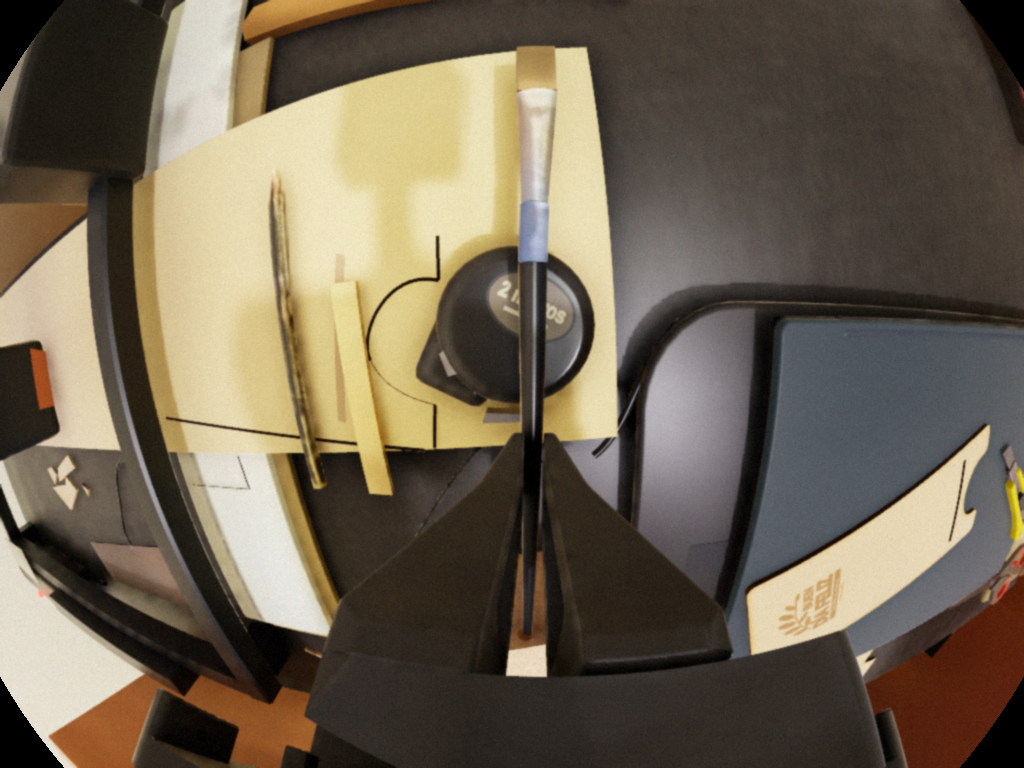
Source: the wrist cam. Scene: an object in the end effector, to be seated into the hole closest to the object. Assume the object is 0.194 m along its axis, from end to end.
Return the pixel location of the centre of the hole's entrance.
x=525, y=634

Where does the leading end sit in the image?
x=527, y=632

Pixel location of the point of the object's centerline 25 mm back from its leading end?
x=529, y=584

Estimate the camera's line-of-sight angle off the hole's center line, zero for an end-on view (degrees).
40

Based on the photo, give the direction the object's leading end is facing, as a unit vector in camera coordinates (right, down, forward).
[-0.01, 0.98, 0.21]

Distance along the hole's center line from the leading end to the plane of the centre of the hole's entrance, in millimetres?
1 mm

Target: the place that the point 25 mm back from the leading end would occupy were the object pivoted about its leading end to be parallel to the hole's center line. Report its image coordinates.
x=529, y=585

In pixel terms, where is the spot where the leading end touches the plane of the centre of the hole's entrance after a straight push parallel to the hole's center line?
x=527, y=634

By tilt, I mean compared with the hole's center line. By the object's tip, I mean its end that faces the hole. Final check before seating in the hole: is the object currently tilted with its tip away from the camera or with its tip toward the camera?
It is tilted with its tip 2° toward the camera.

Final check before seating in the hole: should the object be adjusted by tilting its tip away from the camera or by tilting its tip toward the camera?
It should be adjusted by tilting its tip 2° away from the camera.
